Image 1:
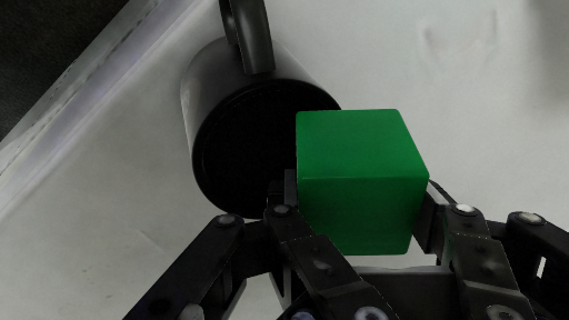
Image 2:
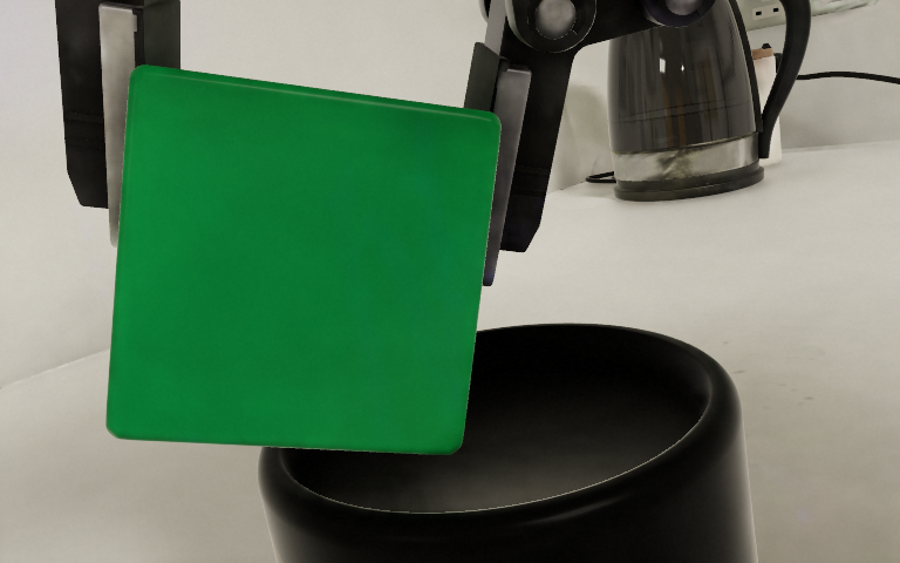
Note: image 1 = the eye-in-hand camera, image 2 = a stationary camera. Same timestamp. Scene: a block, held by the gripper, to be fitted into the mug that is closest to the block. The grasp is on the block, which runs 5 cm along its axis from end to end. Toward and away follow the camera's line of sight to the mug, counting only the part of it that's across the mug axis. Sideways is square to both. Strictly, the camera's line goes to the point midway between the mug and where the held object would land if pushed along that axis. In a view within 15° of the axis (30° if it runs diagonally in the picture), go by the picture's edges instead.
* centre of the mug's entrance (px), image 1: (276, 159)
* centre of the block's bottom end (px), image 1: (343, 149)
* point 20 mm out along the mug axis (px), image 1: (287, 181)
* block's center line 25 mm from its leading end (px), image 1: (350, 181)
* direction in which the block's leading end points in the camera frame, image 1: [0.01, -0.62, 0.78]
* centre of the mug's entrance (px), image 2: (489, 396)
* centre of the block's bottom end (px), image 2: (293, 401)
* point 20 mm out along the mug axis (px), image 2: (472, 293)
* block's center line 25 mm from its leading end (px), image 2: (306, 257)
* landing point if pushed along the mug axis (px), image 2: (304, 448)
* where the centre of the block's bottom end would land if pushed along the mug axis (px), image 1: (336, 141)
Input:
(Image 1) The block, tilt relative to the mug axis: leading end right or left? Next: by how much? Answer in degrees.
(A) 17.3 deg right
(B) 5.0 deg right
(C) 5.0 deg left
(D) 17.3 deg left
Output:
A
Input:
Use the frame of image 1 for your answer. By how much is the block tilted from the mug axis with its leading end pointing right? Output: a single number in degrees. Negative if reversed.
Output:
+17.3
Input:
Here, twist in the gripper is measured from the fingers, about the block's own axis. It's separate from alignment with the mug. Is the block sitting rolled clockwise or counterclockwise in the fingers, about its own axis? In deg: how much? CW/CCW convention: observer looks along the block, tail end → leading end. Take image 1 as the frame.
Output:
1.2 deg counterclockwise
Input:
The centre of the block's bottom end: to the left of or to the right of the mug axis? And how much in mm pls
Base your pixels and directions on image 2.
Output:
34.3 mm left
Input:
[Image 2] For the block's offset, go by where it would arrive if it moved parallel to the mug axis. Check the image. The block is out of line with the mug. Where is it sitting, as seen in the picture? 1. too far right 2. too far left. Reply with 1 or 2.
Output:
2
